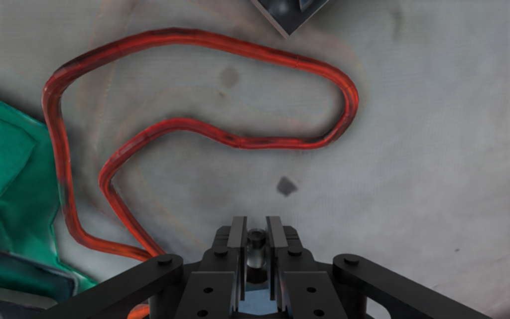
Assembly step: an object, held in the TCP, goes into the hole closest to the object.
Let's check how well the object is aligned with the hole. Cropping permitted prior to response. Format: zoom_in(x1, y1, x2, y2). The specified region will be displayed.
zoom_in(200, 200, 300, 300)
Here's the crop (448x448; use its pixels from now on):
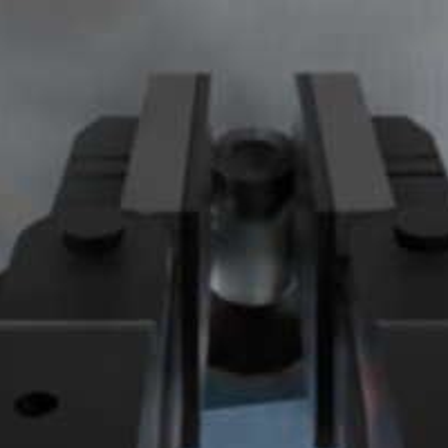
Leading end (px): (252, 283)
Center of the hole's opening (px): (250, 329)
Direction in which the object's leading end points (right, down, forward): [0.00, 0.94, 0.35]
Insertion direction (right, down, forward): [0.00, 0.94, 0.34]
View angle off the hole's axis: 50 degrees
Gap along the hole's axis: 2 mm
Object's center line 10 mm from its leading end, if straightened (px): (252, 208)
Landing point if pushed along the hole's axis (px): (252, 295)
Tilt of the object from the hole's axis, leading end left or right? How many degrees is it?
0 degrees
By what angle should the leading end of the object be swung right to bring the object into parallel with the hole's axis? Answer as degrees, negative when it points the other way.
0
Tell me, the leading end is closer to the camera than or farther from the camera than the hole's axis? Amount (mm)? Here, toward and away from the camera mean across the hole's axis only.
5 mm farther
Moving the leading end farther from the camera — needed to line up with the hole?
No
